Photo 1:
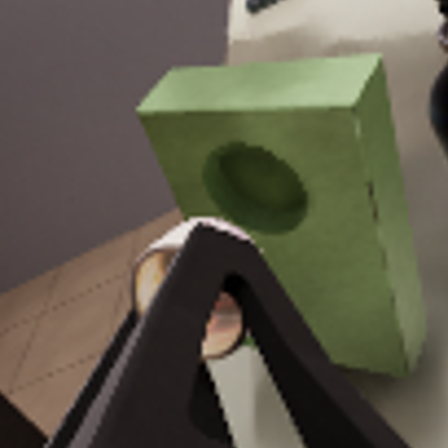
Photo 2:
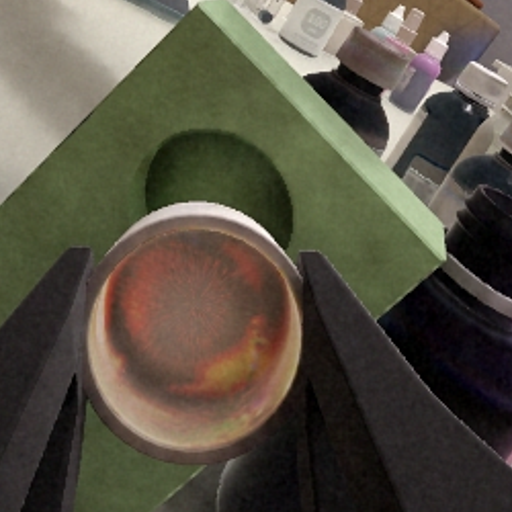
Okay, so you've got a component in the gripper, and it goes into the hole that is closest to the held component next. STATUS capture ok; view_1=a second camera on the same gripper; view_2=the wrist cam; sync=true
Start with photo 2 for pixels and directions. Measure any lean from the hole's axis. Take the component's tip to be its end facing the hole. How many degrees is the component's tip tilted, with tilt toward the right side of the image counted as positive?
-15°
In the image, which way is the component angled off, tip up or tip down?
Tip down
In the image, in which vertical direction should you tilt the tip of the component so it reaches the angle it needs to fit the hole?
Up
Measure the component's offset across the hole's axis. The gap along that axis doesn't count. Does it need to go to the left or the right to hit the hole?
left
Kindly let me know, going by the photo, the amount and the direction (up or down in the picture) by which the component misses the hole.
Down, 2.1 mm
